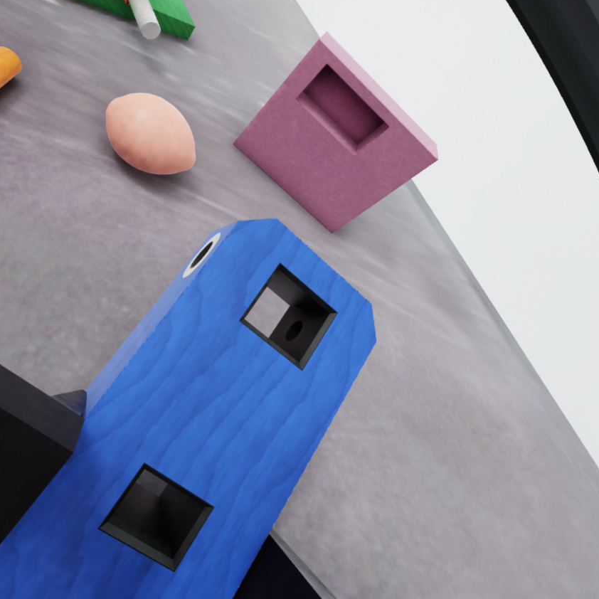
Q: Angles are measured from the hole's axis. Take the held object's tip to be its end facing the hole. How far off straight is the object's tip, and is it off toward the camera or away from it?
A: 29°, toward the camera
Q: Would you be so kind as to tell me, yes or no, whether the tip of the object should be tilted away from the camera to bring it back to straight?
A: Yes
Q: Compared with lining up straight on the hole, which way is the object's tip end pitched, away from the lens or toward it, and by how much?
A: Toward the lens, 29°
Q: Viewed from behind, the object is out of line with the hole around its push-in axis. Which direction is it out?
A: Clockwise
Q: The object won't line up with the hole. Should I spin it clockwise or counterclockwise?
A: Spin it 3° counterclockwise.
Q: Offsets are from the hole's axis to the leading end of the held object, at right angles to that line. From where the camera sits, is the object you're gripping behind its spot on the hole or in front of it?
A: In front
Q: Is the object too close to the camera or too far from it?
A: Too close
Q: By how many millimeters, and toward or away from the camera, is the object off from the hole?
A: 9.4 mm toward the camera.
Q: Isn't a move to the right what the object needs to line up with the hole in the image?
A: No
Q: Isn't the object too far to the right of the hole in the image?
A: Yes
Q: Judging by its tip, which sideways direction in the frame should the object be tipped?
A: Left
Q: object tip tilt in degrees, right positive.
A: 12
